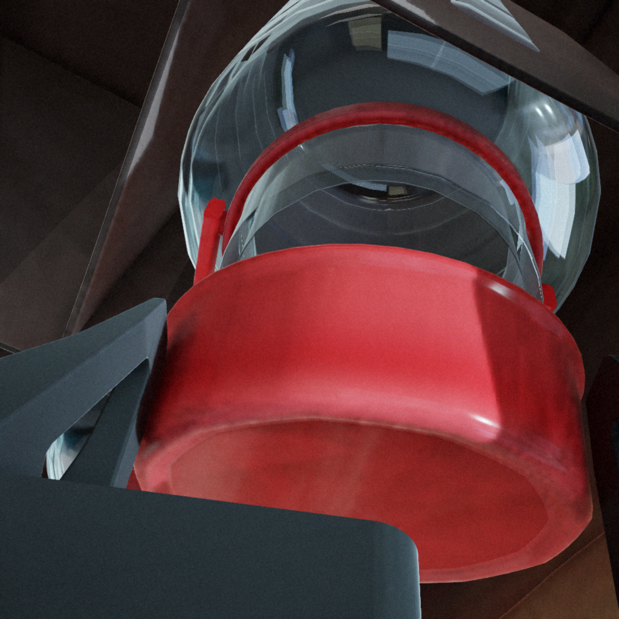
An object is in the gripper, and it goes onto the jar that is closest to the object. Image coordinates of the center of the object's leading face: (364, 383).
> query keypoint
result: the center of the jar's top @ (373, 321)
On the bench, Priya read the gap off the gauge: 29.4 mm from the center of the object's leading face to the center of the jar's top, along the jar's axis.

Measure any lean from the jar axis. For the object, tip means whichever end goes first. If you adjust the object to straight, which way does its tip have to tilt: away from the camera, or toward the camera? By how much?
Away from the camera, 20 degrees

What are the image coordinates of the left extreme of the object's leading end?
(164, 364)

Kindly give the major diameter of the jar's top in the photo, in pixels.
328

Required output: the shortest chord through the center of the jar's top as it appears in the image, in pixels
275

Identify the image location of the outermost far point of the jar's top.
(364, 442)

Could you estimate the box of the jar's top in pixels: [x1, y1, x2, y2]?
[215, 167, 543, 441]

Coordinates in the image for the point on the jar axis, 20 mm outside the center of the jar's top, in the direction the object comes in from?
(371, 361)

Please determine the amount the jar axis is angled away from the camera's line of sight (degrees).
33

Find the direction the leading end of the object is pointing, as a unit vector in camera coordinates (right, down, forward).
[0.12, -0.79, 0.60]

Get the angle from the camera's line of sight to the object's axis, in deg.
59

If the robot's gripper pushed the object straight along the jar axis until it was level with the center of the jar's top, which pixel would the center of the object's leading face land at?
(369, 322)
